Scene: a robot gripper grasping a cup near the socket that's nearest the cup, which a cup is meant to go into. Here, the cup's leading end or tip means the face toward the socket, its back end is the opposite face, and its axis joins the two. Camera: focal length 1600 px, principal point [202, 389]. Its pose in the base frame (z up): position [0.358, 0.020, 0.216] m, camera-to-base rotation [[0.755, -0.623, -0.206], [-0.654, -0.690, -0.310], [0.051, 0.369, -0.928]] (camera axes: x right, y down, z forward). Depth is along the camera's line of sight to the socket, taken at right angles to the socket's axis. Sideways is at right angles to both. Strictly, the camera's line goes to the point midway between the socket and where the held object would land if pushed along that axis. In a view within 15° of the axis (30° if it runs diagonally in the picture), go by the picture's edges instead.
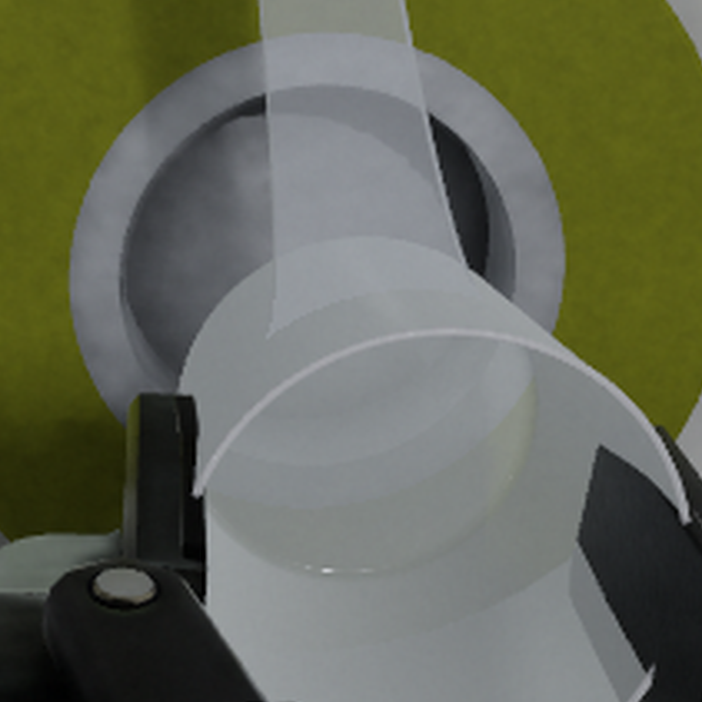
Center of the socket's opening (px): [318, 283]
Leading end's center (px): [356, 411]
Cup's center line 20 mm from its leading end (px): [383, 470]
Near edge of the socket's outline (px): [249, 99]
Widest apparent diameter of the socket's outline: 400 px
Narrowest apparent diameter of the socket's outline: 375 px
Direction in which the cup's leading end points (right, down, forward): [-0.05, -0.30, 0.95]
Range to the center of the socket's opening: 19.8 cm
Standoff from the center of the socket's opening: 12.0 mm
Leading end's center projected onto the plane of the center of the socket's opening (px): [343, 375]
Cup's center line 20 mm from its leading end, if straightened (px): [382, 483]
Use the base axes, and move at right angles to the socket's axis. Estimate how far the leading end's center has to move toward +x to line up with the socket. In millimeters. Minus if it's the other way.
5.4
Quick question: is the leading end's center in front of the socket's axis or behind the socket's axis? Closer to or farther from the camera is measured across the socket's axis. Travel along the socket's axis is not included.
Behind
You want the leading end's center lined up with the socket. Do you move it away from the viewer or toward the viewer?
Toward
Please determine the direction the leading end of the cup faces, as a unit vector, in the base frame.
[-0.05, -0.05, -1.00]
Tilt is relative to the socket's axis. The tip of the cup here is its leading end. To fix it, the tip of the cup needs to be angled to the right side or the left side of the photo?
It needs to be angled to the right side.
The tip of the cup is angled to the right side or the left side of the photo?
It is angled to the left side.
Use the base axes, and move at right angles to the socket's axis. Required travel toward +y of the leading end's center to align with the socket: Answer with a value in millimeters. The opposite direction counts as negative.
11.5
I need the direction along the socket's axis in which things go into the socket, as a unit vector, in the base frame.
[0.00, 0.00, -1.00]
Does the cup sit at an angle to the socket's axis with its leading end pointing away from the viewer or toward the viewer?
Away
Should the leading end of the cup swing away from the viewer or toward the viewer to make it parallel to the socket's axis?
Toward
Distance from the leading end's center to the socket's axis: 12.6 mm
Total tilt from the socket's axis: 4.2°
